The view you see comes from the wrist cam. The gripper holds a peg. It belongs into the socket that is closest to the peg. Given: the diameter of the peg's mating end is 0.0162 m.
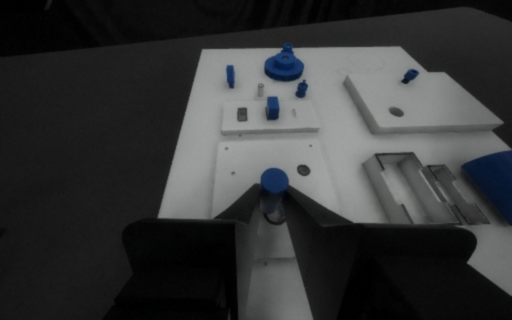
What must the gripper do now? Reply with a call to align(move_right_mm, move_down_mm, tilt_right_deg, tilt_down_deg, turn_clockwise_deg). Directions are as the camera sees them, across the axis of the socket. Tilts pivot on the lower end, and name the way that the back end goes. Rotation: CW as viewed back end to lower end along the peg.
align(6.4, 5.1, 0, 1, 0)
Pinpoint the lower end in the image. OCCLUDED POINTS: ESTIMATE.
[268, 204]
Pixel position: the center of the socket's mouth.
[275, 211]
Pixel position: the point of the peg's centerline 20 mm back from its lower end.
[270, 196]
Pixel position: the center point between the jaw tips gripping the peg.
[268, 190]
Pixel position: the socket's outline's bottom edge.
[276, 222]
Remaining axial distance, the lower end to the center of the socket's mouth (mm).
Unclear from nearly end-on: about 0 to 12 mm. A look from the side would help.
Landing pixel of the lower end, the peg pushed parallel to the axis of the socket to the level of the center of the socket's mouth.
[268, 205]
